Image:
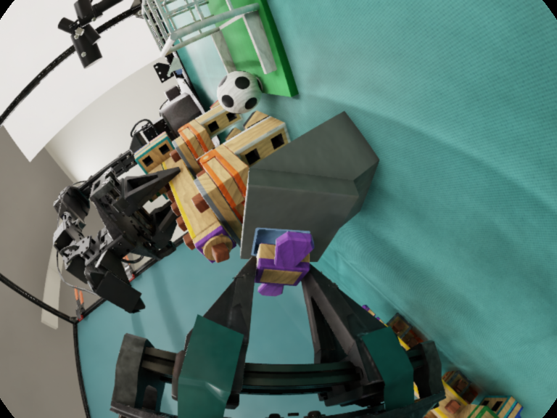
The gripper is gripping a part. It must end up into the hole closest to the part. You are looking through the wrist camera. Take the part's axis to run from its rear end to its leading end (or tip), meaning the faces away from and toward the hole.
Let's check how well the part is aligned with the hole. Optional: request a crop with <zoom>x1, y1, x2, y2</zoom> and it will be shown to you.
<zoom>240, 180, 350, 290</zoom>
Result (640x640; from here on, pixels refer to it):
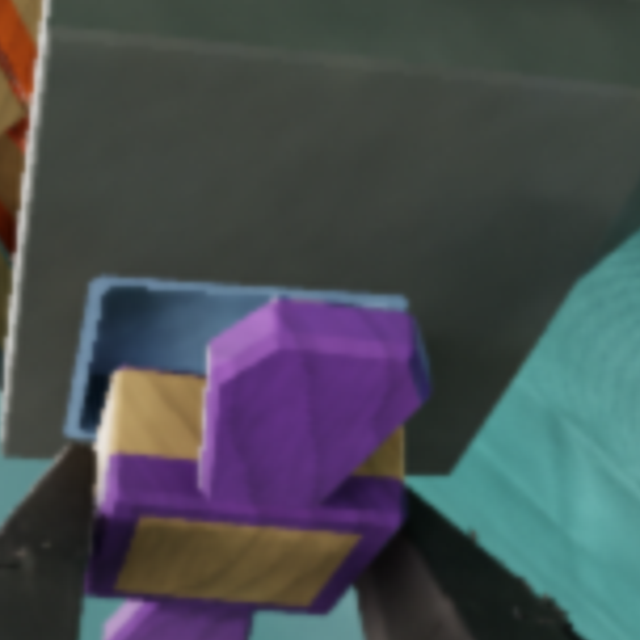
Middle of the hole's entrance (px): (225, 373)
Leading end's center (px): (233, 439)
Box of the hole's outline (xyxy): [77, 285, 393, 444]
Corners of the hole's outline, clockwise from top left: (105, 285), (393, 304), (324, 444), (77, 432)
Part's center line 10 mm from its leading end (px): (232, 517)
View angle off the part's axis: 64°
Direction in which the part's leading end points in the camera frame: [0.02, -0.79, 0.61]
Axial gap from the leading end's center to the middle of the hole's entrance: 13.1 mm
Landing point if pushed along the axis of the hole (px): (227, 345)
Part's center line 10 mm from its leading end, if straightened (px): (237, 515)

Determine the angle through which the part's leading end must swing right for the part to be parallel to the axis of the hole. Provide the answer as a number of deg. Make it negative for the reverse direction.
-4

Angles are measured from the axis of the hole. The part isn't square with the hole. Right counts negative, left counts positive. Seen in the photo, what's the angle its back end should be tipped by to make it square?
-4°

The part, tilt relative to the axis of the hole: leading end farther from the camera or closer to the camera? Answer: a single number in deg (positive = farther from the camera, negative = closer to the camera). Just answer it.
-3

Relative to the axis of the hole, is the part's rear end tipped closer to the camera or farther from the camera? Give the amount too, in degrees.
3° farther

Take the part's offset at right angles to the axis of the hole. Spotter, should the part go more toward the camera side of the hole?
No

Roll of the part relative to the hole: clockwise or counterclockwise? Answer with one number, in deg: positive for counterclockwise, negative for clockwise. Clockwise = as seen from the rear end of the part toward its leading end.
-1

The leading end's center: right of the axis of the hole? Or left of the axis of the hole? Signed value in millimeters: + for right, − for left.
0.5
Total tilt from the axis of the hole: 5°
